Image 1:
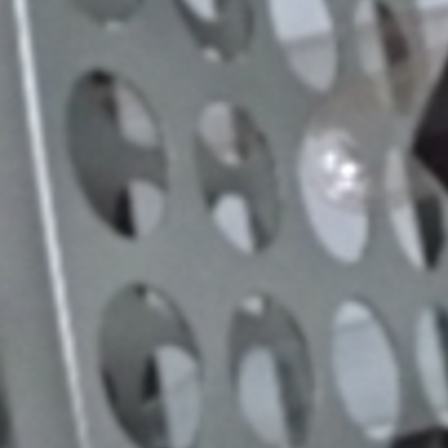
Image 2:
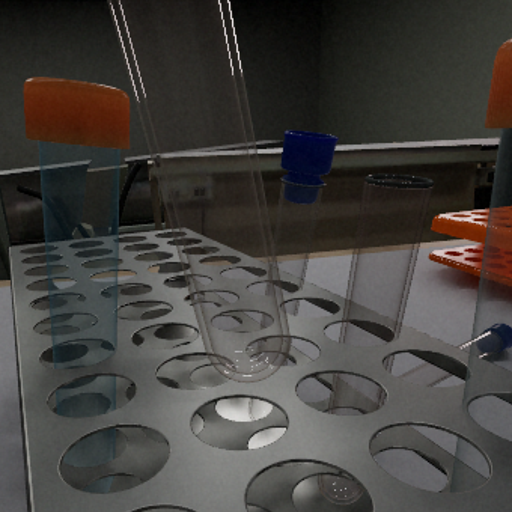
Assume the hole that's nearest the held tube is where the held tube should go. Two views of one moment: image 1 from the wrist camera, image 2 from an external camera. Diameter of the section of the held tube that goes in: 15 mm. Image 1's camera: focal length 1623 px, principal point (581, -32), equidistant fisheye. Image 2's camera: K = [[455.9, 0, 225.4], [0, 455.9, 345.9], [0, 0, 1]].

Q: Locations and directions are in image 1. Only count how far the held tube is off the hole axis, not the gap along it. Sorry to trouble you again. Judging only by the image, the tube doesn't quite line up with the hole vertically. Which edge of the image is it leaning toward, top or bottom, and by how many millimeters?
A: Bottom, 1 mm

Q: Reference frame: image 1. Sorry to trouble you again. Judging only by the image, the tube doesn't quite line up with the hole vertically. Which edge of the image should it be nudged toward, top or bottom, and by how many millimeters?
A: Top, 1 mm

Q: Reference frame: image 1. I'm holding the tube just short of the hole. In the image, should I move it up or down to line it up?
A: up

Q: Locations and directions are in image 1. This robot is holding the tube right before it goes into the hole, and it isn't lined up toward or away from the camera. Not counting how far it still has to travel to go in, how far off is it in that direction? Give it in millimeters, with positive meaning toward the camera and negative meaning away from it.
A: -3 mm

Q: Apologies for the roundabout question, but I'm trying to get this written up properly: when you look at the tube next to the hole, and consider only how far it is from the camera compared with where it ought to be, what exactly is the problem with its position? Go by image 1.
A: It's too far from the camera

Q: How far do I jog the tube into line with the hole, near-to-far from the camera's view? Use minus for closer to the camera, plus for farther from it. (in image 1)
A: -3 mm

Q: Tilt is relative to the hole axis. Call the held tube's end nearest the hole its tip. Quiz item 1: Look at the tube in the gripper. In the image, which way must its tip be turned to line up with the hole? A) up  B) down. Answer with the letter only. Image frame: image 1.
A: A

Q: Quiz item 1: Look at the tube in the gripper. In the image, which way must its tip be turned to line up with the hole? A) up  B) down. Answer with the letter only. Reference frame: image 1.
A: A

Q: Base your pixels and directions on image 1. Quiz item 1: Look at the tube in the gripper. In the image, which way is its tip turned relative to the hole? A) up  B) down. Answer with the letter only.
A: B

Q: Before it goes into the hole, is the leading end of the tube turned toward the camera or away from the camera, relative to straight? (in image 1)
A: away
